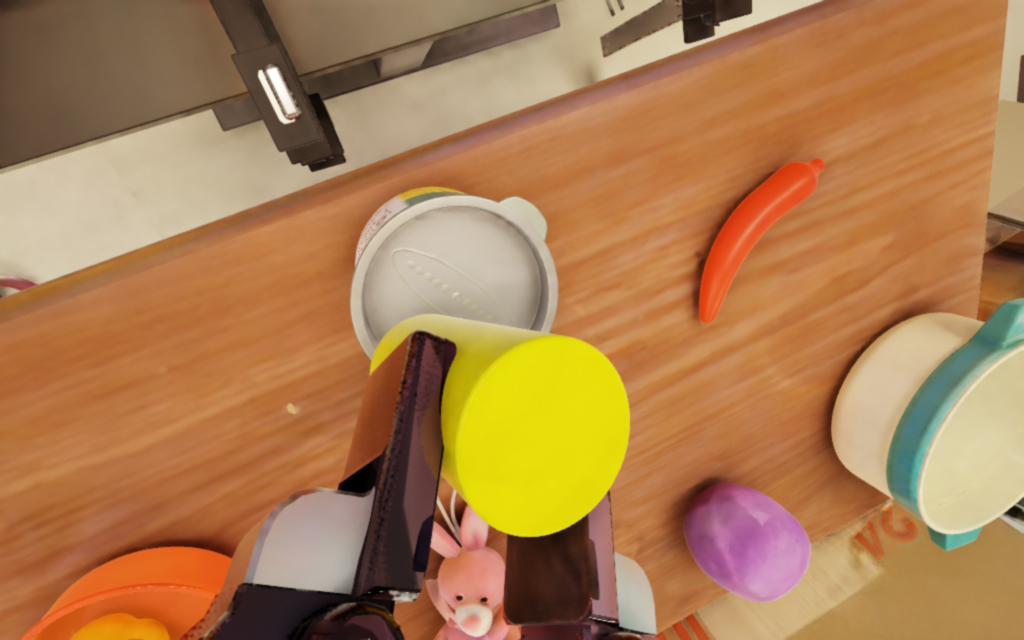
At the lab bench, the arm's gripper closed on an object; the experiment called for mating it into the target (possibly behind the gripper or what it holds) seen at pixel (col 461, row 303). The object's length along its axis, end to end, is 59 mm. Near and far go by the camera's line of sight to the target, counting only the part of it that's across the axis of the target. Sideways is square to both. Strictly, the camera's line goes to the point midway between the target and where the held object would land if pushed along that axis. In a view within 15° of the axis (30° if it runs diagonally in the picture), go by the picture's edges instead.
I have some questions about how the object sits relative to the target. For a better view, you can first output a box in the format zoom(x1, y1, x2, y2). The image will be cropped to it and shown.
zoom(170, 40, 770, 640)
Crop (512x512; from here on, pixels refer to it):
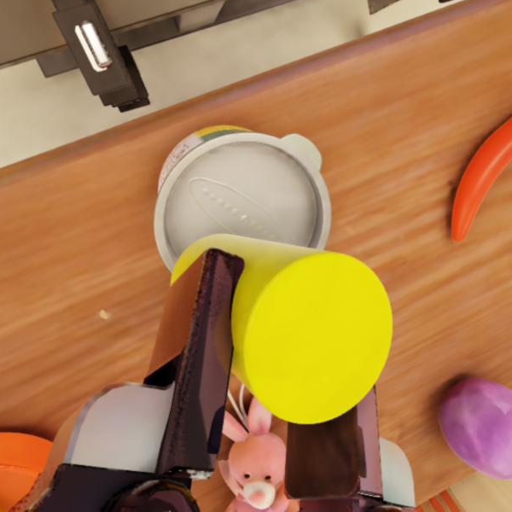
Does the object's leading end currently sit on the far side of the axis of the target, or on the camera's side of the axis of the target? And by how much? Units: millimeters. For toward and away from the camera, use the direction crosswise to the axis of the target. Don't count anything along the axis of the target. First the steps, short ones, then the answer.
Leading end at (220, 282), target at (248, 224)
Gap along the axis ≈ 28.1 mm
Pushed straight in, it lands at (210, 251)
Its miss has a component of 7.9 px away from the camera
Scale that way ≈ 2.57 px/mm
Offset = 7.9 / 2.57 = 3.1 mm
=> Far side, 3.1 mm
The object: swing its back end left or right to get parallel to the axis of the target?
Left
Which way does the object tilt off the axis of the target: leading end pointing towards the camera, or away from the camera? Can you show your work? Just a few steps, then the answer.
Leading end at (220, 282)
50 mm back along its center line: (299, 326)
If it were straight, that would be at (255, 392)
The difference has a component of 30.2 px towards the camera
At about 4.26 px/mm, that's 30.2 / 4.26 = 7.1 mm
Its back end leans asin(7.1 / 50) = 8° that way, so its leading end points away from the camera
=> Away
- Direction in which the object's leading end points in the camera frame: [-0.46, -0.07, 0.89]
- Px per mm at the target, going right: 2.7
